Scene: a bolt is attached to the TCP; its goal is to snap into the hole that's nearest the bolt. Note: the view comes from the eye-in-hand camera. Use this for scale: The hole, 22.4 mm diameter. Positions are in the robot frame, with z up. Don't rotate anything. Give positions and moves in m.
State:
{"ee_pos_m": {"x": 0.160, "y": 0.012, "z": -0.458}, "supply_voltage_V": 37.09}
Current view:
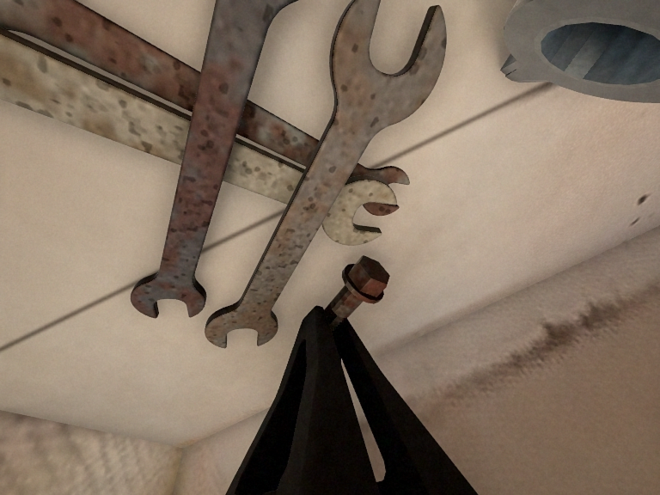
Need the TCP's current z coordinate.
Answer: -0.458 m
